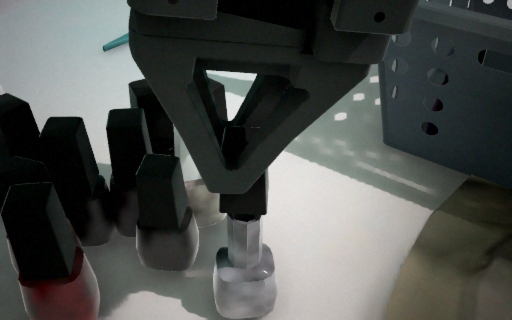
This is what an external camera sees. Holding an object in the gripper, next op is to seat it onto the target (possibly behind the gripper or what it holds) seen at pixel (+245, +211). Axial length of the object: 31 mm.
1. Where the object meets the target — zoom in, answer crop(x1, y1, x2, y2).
crop(160, 120, 290, 250)
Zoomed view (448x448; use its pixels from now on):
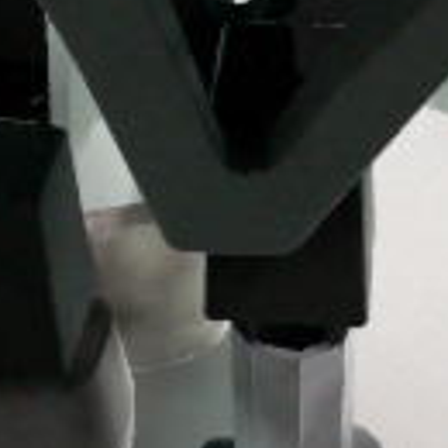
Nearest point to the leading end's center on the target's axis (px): (293, 290)
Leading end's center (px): (291, 266)
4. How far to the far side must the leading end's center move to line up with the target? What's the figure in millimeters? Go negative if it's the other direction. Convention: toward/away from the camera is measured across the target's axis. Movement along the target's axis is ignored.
-4.2
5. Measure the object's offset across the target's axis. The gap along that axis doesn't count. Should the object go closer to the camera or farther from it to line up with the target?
Closer
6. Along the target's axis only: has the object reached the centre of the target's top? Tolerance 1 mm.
No
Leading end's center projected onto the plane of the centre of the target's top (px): (291, 290)
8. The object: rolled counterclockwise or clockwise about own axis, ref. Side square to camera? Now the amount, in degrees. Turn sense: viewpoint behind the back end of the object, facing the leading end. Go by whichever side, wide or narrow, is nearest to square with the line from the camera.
4° clockwise
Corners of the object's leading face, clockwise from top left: (218, 208), (375, 215), (368, 328), (201, 320)
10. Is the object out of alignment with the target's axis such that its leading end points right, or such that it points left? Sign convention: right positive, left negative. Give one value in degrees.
0
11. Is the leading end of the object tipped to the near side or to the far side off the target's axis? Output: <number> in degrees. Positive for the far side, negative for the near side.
0
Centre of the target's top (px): (293, 314)
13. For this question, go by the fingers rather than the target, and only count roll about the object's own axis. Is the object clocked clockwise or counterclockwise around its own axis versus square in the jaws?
Clockwise
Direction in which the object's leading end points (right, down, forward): [-0.01, 0.77, 0.64]
